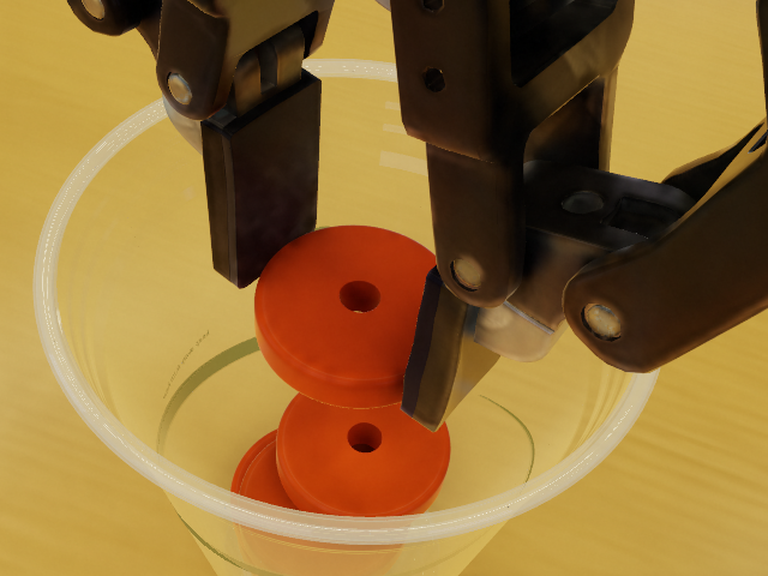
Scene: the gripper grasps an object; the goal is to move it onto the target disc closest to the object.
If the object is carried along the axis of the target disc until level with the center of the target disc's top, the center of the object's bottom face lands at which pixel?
(346, 425)
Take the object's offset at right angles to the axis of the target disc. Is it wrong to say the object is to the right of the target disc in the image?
Yes
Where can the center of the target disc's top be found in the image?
(364, 437)
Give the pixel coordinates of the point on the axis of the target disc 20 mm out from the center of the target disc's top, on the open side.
(371, 384)
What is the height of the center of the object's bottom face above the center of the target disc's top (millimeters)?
35 mm
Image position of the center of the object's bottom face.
(356, 327)
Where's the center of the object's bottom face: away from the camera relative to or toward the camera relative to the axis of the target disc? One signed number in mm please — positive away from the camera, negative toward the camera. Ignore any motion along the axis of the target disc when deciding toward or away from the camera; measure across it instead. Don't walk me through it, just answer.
2
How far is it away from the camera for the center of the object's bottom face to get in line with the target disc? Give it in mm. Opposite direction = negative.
-2
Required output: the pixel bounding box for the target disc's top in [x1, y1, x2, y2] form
[278, 366, 450, 517]
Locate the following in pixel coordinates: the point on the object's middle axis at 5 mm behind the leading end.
(358, 310)
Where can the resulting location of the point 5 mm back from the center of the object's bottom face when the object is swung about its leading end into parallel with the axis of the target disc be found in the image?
(358, 310)
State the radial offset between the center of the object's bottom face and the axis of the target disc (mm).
5 mm
